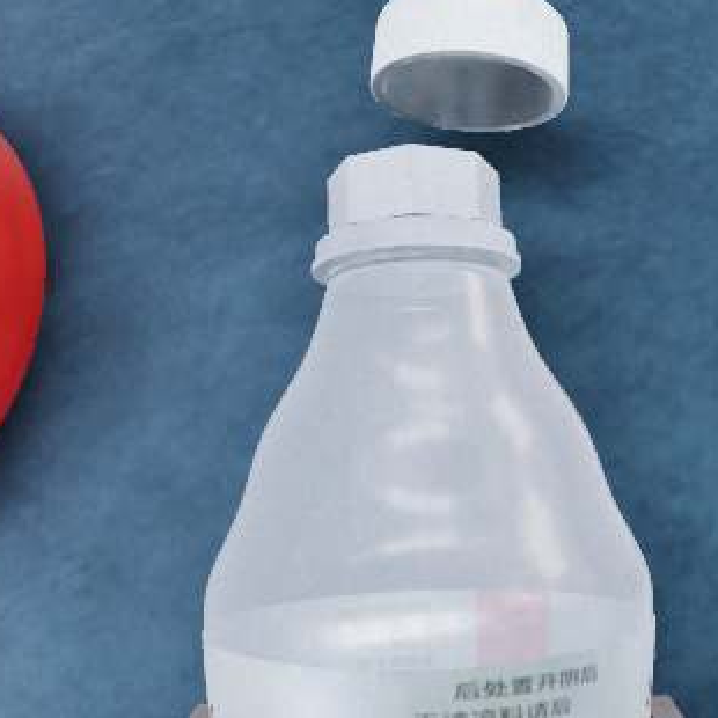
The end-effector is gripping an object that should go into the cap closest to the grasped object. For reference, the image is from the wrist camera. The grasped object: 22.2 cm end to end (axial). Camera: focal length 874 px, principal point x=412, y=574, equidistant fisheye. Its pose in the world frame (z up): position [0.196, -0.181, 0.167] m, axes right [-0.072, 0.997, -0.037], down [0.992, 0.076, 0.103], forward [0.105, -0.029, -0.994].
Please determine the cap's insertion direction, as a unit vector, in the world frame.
[-1.00, 0.00, 0.00]
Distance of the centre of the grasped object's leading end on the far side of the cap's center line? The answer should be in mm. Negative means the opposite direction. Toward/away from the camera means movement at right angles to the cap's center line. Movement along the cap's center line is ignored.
-1
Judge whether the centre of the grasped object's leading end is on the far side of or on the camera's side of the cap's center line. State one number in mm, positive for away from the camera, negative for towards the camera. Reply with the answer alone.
-1
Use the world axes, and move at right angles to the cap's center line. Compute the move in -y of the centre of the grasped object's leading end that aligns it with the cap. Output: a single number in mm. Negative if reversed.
-8
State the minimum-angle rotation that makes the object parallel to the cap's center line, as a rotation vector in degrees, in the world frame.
[0, 0, -6]
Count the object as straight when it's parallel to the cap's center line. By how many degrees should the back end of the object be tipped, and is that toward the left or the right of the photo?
6°, toward the left.
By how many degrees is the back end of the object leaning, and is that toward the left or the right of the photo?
6°, toward the right.
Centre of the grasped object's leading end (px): x=413, y=174
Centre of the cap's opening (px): x=468, y=94
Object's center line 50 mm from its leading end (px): x=423, y=492
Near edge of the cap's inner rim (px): x=473, y=56
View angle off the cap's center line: 65°
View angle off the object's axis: 70°
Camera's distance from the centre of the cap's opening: 14.7 cm
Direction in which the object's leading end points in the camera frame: [-0.03, -0.99, -0.11]
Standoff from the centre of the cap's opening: 15 mm
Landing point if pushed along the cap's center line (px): x=419, y=88
